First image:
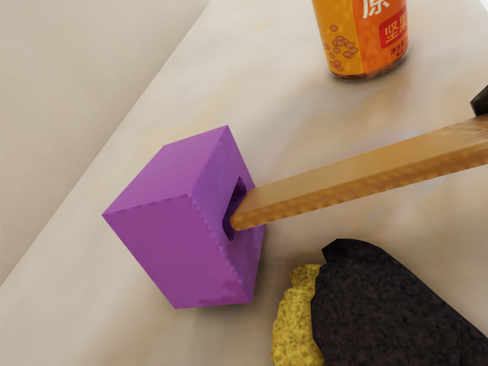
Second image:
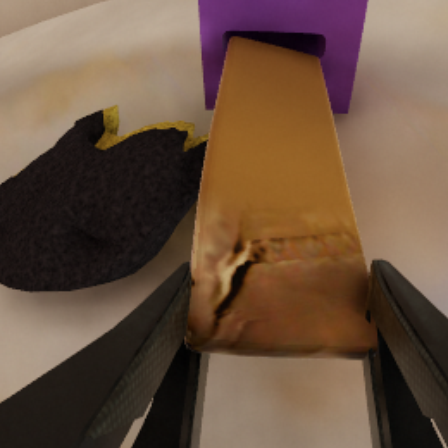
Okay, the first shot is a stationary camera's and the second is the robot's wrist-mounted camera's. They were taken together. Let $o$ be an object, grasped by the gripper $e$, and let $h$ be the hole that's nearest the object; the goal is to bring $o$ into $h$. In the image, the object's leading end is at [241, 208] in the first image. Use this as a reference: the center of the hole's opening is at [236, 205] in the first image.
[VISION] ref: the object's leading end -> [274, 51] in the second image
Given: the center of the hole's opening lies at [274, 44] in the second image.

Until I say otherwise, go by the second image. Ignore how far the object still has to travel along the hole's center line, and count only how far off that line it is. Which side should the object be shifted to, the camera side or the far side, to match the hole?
The camera side, 2.9 mm.
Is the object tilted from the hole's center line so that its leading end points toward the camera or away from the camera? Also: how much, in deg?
away, 4 deg
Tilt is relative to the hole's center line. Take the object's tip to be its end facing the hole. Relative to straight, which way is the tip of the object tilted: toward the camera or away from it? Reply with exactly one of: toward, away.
away
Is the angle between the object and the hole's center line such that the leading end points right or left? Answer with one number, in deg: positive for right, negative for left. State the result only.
-1
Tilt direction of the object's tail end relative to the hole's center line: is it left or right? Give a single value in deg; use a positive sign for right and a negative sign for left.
1
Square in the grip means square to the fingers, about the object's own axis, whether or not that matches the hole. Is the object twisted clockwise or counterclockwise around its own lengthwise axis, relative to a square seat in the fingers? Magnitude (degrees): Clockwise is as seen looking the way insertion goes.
clockwise, 17 deg
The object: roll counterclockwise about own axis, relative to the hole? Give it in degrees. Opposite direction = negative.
-14
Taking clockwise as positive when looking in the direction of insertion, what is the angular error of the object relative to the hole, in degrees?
14°
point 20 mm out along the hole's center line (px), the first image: [267, 199]
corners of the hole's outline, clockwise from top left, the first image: [239, 174], [247, 191], [231, 244], [220, 225]
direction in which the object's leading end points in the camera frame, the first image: [-0.88, 0.29, 0.37]
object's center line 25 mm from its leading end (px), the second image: [275, 76]
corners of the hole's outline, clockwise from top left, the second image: [221, 30], [327, 34], [324, 59], [222, 55]
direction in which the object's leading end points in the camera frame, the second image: [-0.04, -0.67, 0.74]
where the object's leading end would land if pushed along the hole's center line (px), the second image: [274, 49]
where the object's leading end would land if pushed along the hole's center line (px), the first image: [237, 209]
